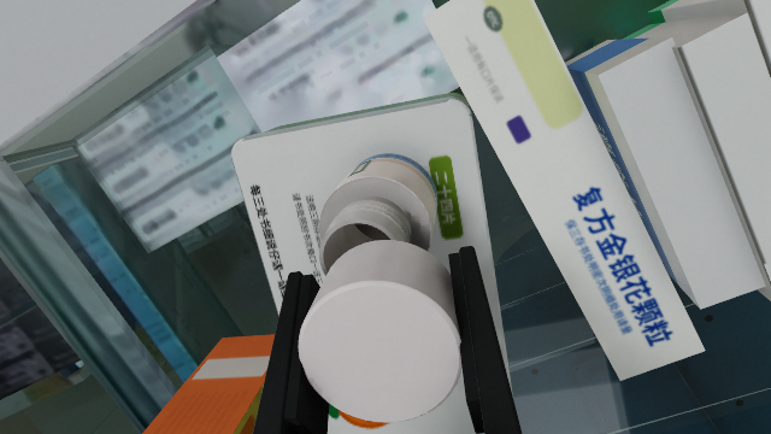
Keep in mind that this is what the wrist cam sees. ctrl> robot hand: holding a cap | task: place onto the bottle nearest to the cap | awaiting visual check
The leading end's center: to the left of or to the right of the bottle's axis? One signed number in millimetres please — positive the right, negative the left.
12.8
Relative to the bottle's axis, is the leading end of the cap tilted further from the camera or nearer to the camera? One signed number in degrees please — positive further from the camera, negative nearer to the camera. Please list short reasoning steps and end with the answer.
If it were straight, the cap would be seen about 31° from end-on
It's seen about 30° from end-on
Its rear end leans 31 - 30 = 1° nearer to the camera, so its leading end points further from the camera
=> 1
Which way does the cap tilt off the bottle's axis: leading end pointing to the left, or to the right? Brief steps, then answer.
Leading end at (389, 303)
20 mm back along its center line: (381, 342)
If it were straight, that would be at (377, 342)
The difference has a component of 3.6 px to the right
At about 3.94 px/mm, that's 3.6 / 3.94 = 0.9 mm
Its rear end leans asin(0.9 / 20) = 3° that way, so its leading end points to the left
=> left
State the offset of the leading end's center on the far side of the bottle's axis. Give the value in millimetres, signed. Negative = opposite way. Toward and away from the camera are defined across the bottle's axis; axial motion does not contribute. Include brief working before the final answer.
Leading end at (389, 303), bottle at (360, 259)
Gap along the axis ≈ 8.0 mm
Pushed straight on, it lands at (393, 290)
Its miss has a component of 17.1 px further from the camera
Scale that way ≈ 2.91 px/mm
Offset = 17.1 / 2.91 = 5.9 mm
=> 5.9
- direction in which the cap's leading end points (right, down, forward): [0.10, -0.32, 0.94]
